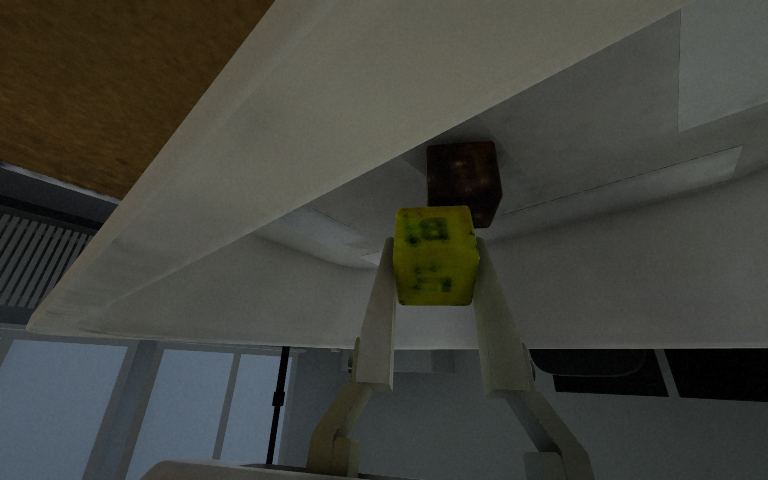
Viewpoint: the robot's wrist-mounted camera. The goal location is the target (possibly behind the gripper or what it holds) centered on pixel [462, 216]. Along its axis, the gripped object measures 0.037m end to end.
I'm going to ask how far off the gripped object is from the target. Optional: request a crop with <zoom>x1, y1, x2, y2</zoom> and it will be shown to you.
<zoom>290, 130, 550, 390</zoom>
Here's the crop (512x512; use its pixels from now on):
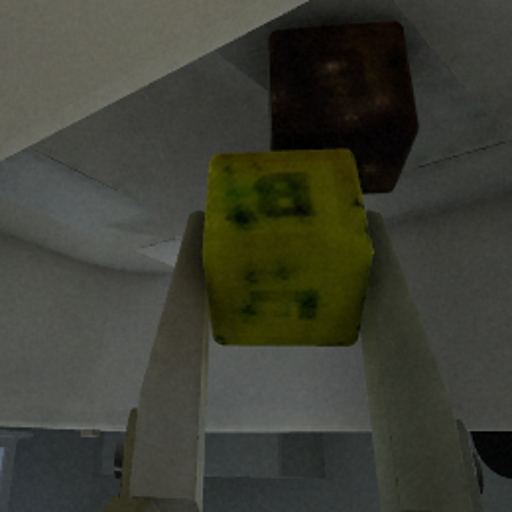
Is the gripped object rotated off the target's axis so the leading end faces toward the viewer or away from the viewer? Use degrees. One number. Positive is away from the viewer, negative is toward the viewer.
21
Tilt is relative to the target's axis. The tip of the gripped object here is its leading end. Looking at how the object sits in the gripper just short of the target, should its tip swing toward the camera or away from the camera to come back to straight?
Its tip should swing 21° toward the camera.
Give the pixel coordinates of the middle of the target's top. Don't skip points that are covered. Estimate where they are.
(338, 170)
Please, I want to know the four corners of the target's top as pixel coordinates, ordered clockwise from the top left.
(274, 139), (419, 132), (393, 195), (274, 199)
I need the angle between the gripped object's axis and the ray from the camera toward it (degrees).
43°
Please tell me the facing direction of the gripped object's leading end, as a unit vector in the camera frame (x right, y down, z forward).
[0.08, -0.71, 0.70]
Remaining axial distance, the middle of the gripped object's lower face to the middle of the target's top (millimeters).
8 mm
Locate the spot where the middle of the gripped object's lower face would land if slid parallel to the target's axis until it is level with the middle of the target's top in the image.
(278, 173)
